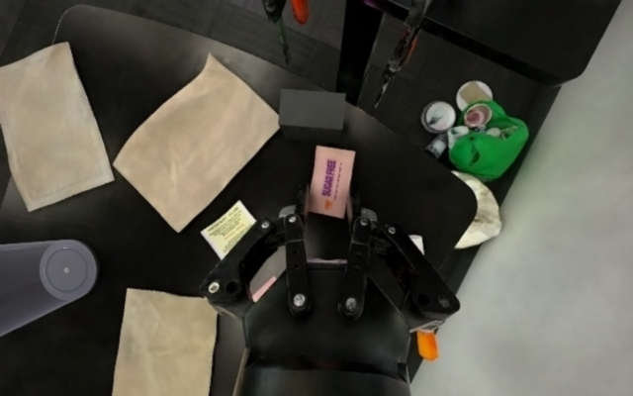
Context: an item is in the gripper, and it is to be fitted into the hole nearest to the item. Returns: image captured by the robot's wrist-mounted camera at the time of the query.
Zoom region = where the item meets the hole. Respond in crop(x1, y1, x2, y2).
crop(230, 90, 410, 270)
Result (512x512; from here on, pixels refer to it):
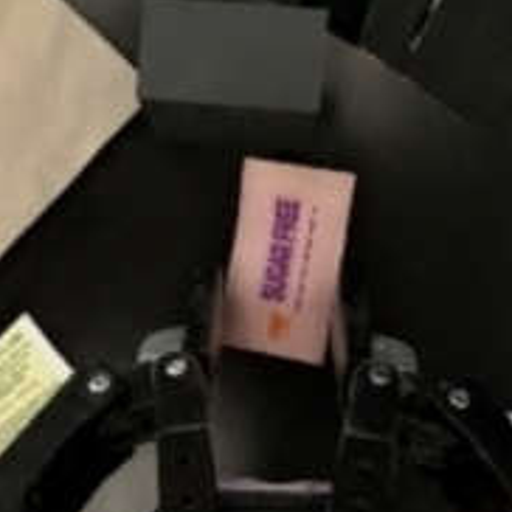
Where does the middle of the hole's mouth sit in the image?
[226, 110]
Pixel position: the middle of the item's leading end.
[300, 165]
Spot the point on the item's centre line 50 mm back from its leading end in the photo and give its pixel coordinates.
[275, 320]
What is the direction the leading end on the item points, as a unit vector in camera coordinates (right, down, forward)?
[0.16, -0.99, -0.02]
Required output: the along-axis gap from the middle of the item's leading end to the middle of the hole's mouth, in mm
13.6 mm
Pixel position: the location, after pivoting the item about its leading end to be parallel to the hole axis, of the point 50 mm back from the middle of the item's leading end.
[286, 321]
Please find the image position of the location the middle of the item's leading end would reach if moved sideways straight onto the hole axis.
[223, 154]
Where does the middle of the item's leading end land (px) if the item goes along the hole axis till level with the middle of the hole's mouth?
[303, 123]
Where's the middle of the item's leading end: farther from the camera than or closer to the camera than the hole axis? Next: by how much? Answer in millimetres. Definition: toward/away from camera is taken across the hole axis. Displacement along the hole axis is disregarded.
Can't tell exactly from this view: probably between 3.0 mm farther and 14.0 mm farther. A closer look or another angle would help.
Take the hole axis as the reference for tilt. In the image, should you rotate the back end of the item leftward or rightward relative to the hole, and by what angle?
Rightward, 4°
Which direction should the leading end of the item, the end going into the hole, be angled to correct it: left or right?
left
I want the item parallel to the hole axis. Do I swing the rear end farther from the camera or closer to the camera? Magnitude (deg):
Closer, 1 deg
